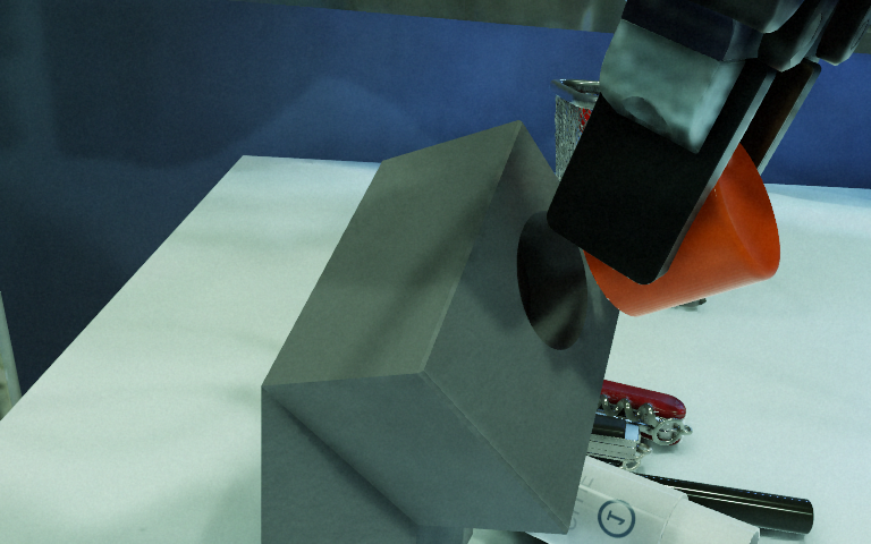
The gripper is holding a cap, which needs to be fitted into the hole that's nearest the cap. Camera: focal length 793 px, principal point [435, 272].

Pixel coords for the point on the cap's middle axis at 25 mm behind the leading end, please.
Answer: [747, 202]

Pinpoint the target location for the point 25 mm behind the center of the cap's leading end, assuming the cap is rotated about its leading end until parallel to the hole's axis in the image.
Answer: [754, 223]

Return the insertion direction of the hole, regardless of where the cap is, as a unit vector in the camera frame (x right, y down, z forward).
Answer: [-0.79, 0.14, 0.60]

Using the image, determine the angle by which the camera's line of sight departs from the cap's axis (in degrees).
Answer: 64°

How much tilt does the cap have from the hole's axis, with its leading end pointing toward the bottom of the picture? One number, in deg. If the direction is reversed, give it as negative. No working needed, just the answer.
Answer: 8

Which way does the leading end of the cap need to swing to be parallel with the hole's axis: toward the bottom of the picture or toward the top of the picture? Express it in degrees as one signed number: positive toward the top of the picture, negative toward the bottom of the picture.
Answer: 8

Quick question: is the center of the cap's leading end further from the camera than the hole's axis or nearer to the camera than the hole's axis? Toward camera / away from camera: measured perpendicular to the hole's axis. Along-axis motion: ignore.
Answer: Nearer

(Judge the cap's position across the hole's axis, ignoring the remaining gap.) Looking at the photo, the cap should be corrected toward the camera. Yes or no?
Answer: No

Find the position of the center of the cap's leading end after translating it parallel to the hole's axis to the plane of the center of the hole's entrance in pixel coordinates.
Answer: [548, 258]

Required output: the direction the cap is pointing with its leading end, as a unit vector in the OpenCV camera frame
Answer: [-0.73, 0.28, 0.62]

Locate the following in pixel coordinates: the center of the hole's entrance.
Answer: [554, 279]

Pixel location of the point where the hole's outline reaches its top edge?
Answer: [543, 210]

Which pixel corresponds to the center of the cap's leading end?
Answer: [617, 247]

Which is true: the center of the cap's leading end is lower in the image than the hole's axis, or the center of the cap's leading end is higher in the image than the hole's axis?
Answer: Higher

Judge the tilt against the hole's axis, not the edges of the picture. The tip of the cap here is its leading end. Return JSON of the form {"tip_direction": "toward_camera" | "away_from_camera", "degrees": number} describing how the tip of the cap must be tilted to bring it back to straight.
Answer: {"tip_direction": "toward_camera", "degrees": 2}

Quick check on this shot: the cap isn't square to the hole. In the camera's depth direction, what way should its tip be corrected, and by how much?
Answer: Toward the camera, 2°

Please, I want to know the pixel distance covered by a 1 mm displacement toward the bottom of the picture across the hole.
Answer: 5.0
